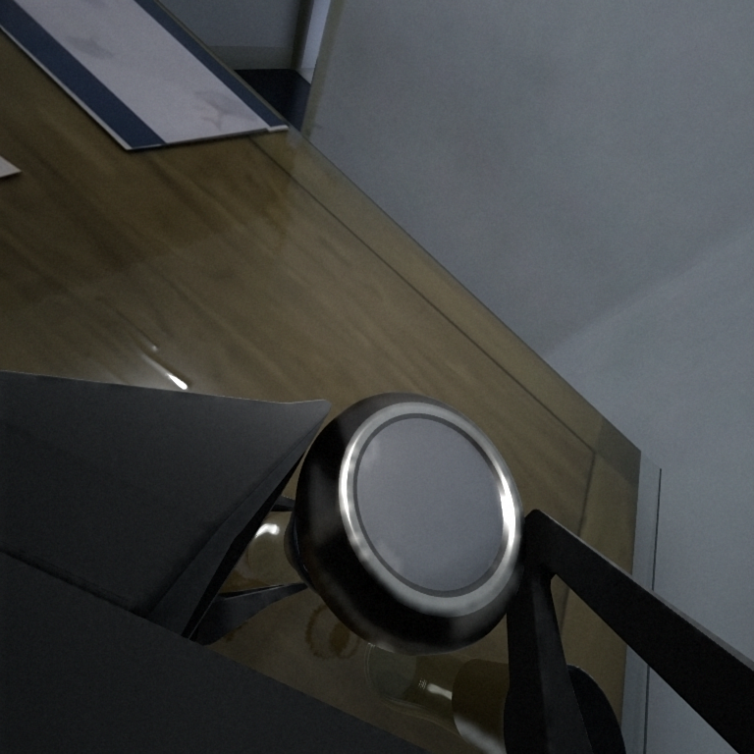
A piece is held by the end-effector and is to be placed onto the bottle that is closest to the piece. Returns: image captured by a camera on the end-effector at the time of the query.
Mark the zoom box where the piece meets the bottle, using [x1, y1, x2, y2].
[140, 300, 550, 710]
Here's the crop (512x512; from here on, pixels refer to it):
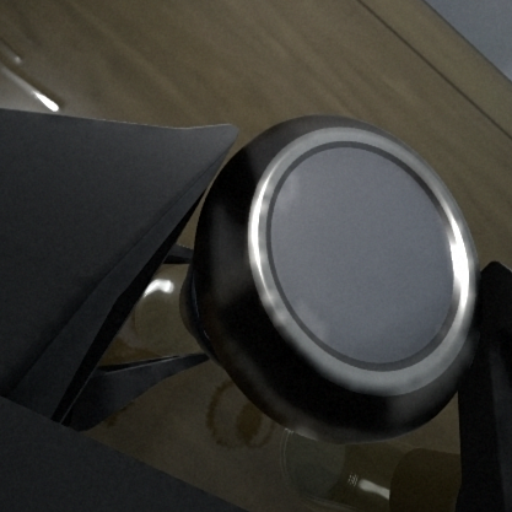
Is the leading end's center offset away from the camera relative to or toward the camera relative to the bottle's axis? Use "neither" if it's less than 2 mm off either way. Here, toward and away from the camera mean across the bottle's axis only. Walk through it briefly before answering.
Leading end at [340, 254], bottle at [271, 283]
Gap along the axis ≈ 73.3 mm
Pushed straight on, it lands at [239, 287]
Its miss has a component of 32.2 px toward the camera
Scale that way ≈ 2.64 px/mm
Offset = 32.2 / 2.64 = 12.2 mm
Final answer: Toward
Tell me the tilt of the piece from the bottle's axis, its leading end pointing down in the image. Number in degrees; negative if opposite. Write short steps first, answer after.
Leading end at [340, 254]
10 mm back along its center line: [363, 243]
If it were straight, that would be at [365, 247]
The difference has a component of 3.7 px up in the image
At about 5.35 px/mm, that's 3.7 / 5.35 = 0.7 mm
Its rear end leans asin(0.7 / 10) = 4° that way, so its leading end points down in the image
Final answer: 4
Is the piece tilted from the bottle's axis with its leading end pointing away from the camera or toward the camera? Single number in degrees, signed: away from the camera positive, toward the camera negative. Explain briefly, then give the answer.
If it were straight, the piece would be seen about 31° from end-on
It's seen about 30° from end-on
Its rear end leans 31 - 30 = 1° toward the camera, so its leading end points away from the camera
Final answer: 1
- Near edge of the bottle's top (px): [190, 307]
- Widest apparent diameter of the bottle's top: 175 px
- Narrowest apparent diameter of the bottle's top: 149 px
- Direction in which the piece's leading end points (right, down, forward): [-0.37, 0.52, 0.77]
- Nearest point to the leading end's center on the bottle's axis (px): [386, 251]
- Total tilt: 4 degrees
